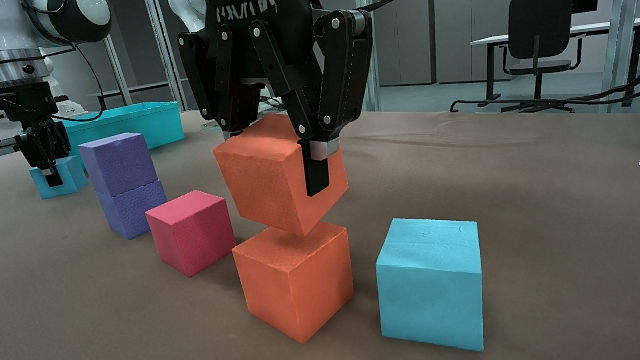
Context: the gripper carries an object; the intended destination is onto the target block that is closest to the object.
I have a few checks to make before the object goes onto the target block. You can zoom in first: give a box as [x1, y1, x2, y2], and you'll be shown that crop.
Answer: [170, 90, 440, 360]
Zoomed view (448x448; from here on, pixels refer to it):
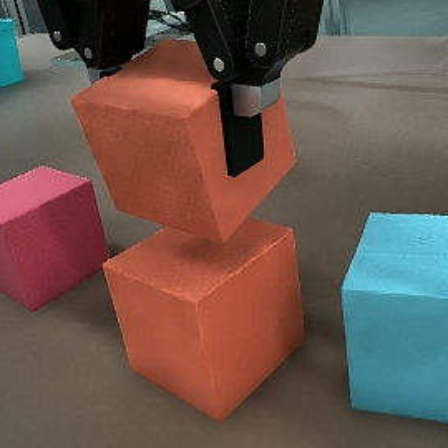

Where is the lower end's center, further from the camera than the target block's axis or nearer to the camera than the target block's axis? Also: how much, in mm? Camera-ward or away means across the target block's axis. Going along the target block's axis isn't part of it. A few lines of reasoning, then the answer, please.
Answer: Lower end at (206, 187), target block at (198, 245)
Gap along the axis ≈ 22.3 mm
Pushed straight on, it lands at (215, 231)
Its miss has a component of 10.4 px further from the camera
Scale that way ≈ 1.05 px/mm
Offset = 10.4 / 1.05 = 9.9 mm
=> Further, 9.9 mm

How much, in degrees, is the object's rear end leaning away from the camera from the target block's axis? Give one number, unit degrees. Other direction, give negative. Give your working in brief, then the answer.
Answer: If it were straight, the object would be seen about 66° from end-on
It's seen about 57° from end-on
Its rear end leans 66 - 57 = 9° nearer to the camera, so its lower end points further from the camera
=> -9

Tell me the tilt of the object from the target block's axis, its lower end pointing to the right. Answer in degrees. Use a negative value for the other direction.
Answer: +4

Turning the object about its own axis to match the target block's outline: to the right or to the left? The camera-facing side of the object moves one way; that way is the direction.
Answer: Left

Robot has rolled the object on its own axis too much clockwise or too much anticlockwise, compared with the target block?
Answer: anticlockwise

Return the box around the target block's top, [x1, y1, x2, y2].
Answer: [101, 202, 294, 303]

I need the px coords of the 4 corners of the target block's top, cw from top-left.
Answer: (101, 262), (201, 202), (294, 228), (193, 303)

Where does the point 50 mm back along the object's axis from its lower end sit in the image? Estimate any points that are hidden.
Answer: (179, 88)

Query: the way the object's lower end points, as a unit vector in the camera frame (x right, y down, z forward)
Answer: [0.19, 0.84, 0.51]

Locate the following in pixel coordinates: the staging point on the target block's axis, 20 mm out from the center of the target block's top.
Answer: (190, 205)
